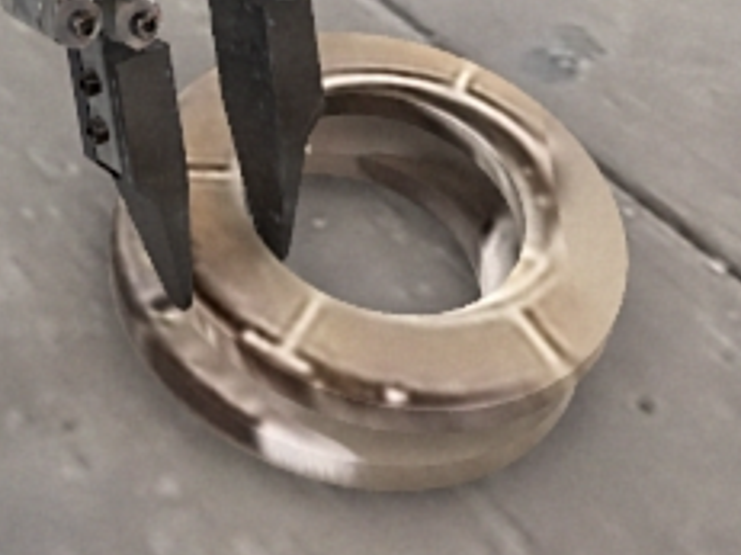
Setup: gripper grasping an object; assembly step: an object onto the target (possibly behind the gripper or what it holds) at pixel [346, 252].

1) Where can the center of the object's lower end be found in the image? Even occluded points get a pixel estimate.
(377, 217)
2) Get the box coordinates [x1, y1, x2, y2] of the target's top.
[110, 91, 588, 465]
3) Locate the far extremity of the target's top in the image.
(379, 102)
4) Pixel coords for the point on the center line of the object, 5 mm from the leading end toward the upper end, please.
(380, 201)
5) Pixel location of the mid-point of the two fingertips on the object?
(229, 283)
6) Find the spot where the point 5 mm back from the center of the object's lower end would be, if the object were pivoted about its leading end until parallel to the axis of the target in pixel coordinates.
(381, 200)
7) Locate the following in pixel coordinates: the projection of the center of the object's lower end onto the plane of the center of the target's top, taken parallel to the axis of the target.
(373, 235)
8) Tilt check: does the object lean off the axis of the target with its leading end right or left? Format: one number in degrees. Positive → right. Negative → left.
1
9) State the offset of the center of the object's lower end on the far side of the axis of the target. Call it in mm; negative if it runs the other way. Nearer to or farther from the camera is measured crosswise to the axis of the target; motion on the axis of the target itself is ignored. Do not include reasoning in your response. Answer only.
7
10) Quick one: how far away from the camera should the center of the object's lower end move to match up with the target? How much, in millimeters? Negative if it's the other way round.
-7
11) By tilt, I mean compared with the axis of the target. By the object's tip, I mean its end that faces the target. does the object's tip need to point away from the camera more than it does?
no
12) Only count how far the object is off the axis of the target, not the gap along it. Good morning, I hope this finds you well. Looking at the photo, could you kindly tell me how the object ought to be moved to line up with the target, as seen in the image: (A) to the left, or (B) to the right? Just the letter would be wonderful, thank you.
A
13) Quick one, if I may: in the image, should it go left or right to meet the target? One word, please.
left
